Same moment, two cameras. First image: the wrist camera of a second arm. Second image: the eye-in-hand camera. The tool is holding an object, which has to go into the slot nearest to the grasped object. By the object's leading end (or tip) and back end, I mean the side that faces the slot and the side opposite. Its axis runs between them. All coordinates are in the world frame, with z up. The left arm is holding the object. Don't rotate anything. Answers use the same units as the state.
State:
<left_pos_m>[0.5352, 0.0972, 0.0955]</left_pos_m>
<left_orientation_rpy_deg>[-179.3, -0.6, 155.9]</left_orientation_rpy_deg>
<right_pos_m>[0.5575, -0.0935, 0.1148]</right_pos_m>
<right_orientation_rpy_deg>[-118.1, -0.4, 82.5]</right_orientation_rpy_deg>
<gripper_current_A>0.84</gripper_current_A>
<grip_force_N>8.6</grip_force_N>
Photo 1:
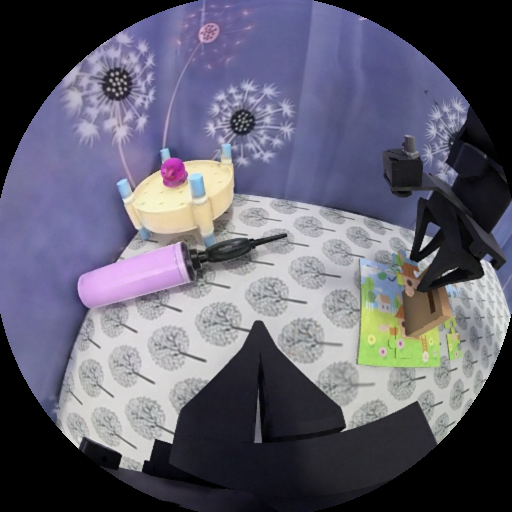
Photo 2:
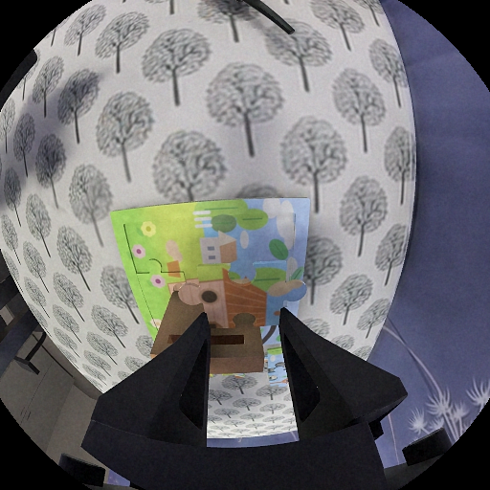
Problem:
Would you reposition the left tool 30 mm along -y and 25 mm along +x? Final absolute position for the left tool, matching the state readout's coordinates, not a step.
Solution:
[0.5602, 0.0672, 0.0955]
